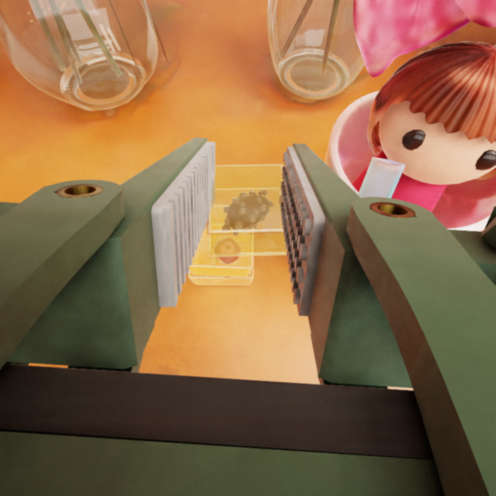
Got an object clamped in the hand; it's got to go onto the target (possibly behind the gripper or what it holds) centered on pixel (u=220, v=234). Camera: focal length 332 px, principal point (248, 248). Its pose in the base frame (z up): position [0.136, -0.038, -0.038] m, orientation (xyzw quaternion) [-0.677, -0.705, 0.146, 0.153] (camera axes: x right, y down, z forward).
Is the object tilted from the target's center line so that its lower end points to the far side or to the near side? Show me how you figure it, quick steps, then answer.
Lower end at (247, 220)
10 mm back along its center line: (247, 205)
If it were straight, that would be at (247, 207)
The difference has a component of 1.8 px to the far side
At about 2.37 px/mm, that's 1.8 / 2.37 = 0.8 mm
Its top leans asin(0.8 / 10) = 5° that way, so its lower end points to the near side
Final answer: near side

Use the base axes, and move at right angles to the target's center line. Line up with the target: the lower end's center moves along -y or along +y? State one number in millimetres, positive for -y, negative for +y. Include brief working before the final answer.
Move right ≈ -11.3 mm, along [-0.10, 1.00, 0.00]
Move to the far side ≈ 5.1 mm, along [-1.00, -0.10, 0.00]
y: -11.3 × 1.0 + 5.1 × -0.1 = -11.8 mm
Final answer: 11.8

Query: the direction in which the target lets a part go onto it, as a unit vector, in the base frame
[0.00, 0.00, -1.00]

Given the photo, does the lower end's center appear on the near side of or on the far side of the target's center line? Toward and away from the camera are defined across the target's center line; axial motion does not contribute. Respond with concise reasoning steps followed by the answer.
Lower end at (247, 220), target at (220, 234)
Gap along the axis ≈ 21.2 mm
Pushed straight on, it lands at (246, 243)
Its miss has a component of 10.1 px to the near side
Scale that way ≈ 2.0 px/mm
Offset = 10.1 / 2.0 = 5.0 mm
Final answer: near side

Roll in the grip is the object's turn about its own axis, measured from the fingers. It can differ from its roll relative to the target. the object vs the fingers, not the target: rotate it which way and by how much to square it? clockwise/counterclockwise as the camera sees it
clockwise, 6°

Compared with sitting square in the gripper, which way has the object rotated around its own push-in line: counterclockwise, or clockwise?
It has rotated counterclockwise, by 6 degrees.

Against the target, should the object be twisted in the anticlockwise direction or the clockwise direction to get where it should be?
clockwise

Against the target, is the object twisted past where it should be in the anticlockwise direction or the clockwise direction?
anticlockwise
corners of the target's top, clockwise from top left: (191, 203), (254, 205), (252, 269), (183, 266)
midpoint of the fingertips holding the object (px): (248, 175)
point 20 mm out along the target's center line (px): (217, 212)
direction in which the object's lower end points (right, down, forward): [-0.02, 0.48, 0.88]
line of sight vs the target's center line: 27 degrees
